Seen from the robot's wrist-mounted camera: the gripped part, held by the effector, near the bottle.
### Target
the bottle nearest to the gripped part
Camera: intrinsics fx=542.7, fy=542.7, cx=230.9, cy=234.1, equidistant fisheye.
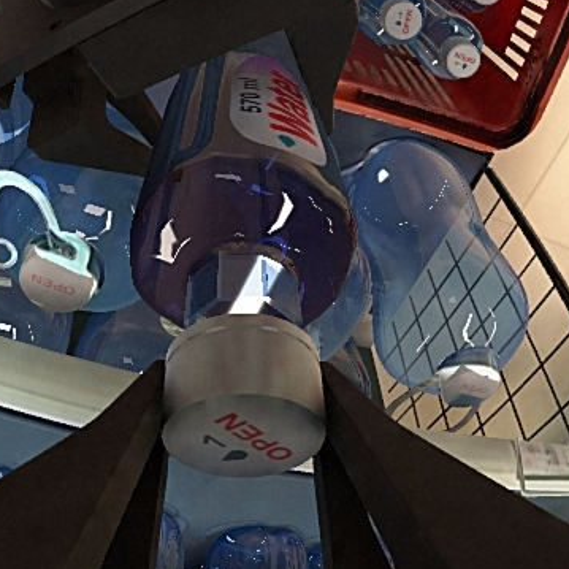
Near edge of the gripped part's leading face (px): (242, 310)
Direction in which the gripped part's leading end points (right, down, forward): [0.00, -0.60, 0.80]
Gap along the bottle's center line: 5 mm
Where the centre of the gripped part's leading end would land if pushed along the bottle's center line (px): (242, 346)
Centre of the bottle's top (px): (243, 339)
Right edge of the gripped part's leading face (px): (318, 362)
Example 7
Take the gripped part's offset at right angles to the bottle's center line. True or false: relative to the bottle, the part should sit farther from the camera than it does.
False
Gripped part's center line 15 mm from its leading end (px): (243, 424)
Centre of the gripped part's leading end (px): (242, 364)
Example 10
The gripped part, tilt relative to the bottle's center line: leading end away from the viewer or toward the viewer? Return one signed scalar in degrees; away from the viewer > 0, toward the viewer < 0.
-2
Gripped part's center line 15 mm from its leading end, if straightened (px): (243, 422)
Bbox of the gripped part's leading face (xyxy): [166, 311, 318, 408]
